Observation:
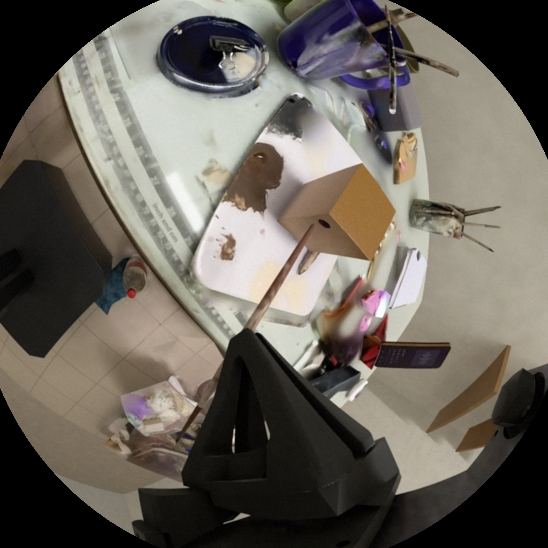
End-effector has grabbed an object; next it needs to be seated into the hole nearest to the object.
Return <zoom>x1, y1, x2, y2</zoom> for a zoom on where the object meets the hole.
<zoom>260, 180, 360, 280</zoom>
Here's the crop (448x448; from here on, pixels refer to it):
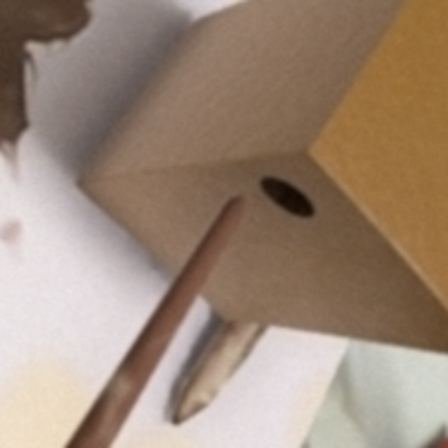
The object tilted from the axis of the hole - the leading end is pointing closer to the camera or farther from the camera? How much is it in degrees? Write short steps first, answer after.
Leading end at (240,197)
30 mm back along its center line: (123,389)
If it were straight, that would be at (113,384)
The difference has a component of 1.9 px closer to the camera
At about 1.13 px/mm, that's 1.9 / 1.13 = 1.7 mm
Its tail end leans asin(1.7 / 30) = 3° that way, so its leading end points farther from the camera
Final answer: farther, 3 degrees
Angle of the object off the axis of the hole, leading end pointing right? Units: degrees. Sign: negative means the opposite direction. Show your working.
Leading end at (240,197)
30 mm back along its center line: (123,389)
If it were straight, that would be at (113,384)
The difference has a component of 11.2 px right
At about 8.11 px/mm, that's 11.2 / 8.11 = 1.4 mm
Its tail end leans asin(1.4 / 30) = 3° that way, so its leading end points left
Final answer: -3
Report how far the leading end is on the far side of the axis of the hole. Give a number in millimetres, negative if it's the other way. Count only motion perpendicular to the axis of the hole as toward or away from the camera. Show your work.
Leading end at (240,197), hole at (287,197)
Gap along the axis ≈ 3.7 mm
Pushed straight in, it lands at (255,176)
Its miss has a component of 0.8 px farther from the camera
Scale that way ≈ 2.99 px/mm
Offset = 0.8 / 2.99 = 0.3 mm
Final answer: 0.3
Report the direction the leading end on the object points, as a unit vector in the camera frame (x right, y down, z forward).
[0.53, -0.84, 0.13]
